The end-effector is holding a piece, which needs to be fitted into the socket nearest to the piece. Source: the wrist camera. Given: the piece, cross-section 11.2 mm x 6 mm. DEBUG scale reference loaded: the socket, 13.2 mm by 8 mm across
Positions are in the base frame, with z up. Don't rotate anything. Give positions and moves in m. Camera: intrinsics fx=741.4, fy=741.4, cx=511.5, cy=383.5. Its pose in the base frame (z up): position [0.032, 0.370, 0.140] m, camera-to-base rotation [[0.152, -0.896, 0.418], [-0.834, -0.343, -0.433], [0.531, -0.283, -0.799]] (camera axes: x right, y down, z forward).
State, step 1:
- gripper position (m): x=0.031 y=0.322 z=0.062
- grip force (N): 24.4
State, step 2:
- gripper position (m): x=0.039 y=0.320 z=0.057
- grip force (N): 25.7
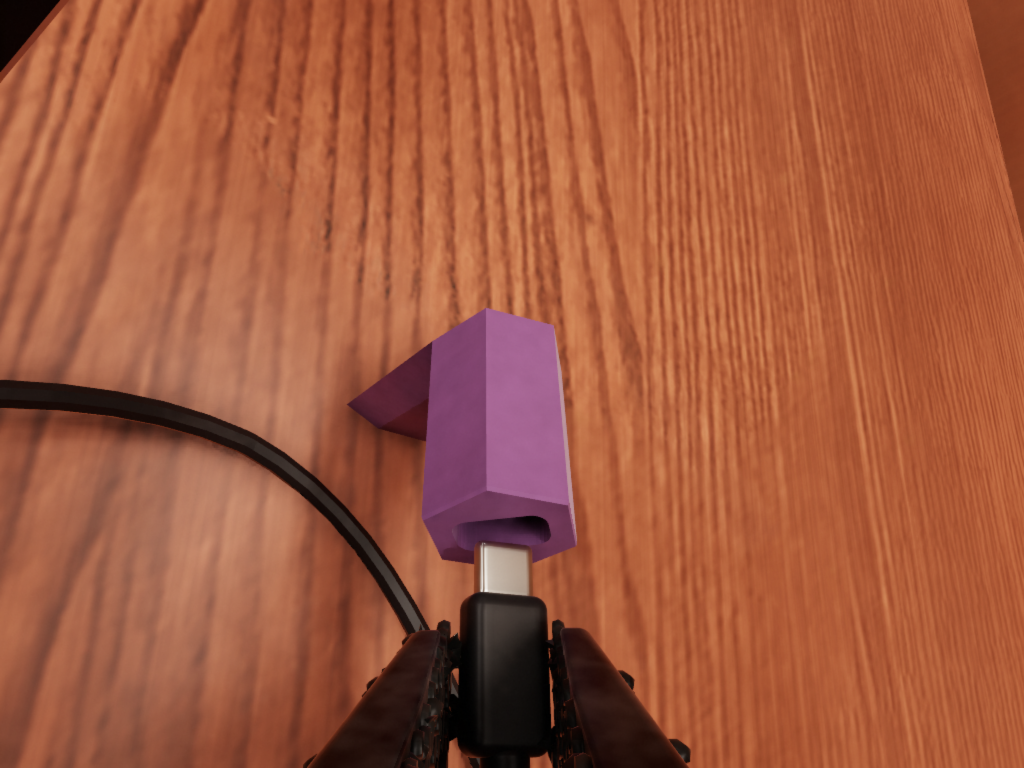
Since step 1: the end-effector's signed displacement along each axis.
x=0.008 y=-0.002 z=-0.005

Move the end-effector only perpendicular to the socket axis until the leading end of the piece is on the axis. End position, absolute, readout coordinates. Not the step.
x=0.039 y=0.320 z=0.057

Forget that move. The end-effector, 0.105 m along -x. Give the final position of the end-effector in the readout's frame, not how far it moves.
x=-0.066 y=0.320 z=0.057
